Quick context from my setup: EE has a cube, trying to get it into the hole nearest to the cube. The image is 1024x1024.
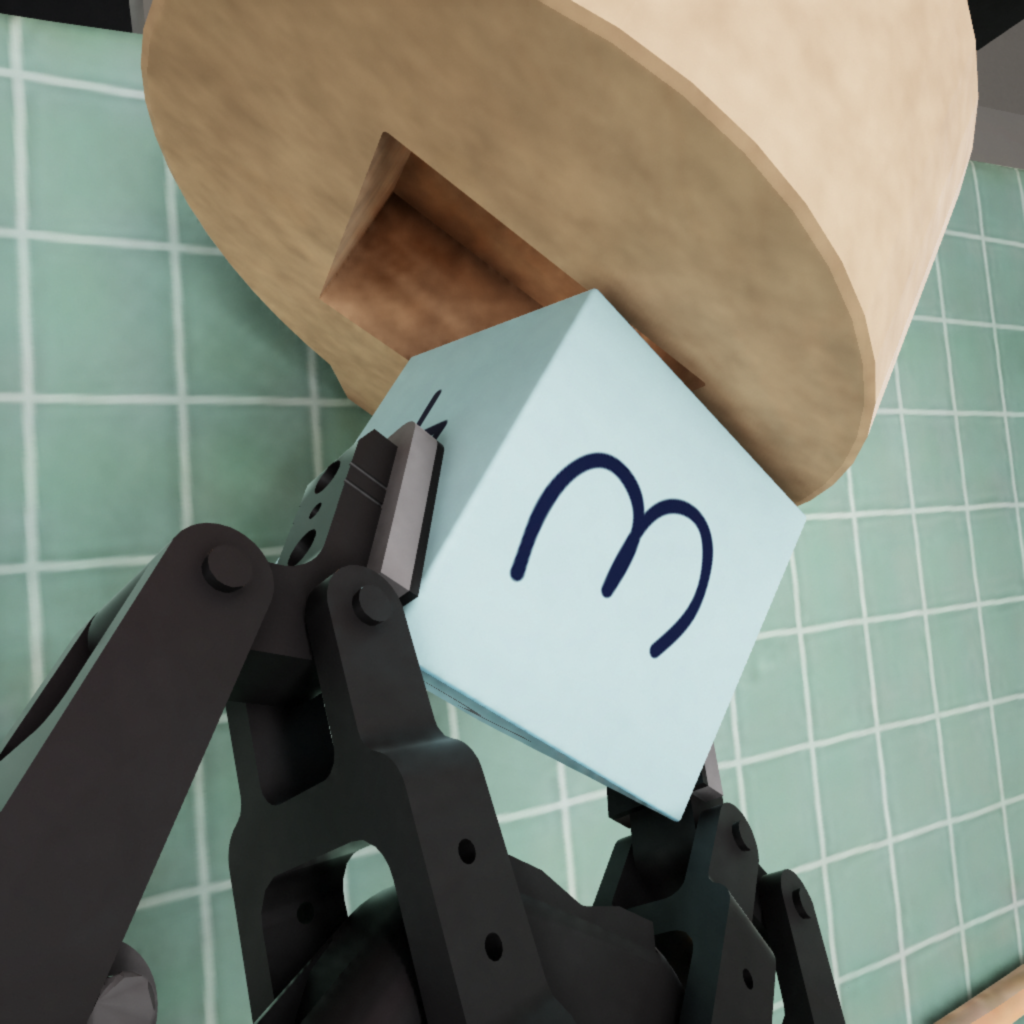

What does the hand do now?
Twist the cube 12° counterclockwise, as seen from its back end. Move the cube 31 mm left and 7 mm towards the camera. Then slide it straight in.
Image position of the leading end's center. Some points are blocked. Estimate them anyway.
(593, 429)
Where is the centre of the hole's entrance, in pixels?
(484, 335)
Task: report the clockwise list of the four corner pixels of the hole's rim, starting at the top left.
(383, 129), (707, 384), (542, 452), (318, 298)
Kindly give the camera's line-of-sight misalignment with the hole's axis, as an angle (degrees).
63°
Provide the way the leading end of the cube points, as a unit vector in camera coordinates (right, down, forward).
[0.47, -0.83, 0.29]
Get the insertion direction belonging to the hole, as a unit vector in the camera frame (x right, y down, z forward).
[0.45, -0.85, 0.28]
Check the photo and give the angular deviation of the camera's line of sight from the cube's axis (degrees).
64°
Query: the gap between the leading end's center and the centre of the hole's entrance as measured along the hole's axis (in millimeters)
3 mm
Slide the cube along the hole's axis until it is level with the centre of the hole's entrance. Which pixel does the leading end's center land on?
(600, 417)
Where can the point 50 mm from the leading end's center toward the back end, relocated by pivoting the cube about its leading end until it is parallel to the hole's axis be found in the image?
(492, 628)
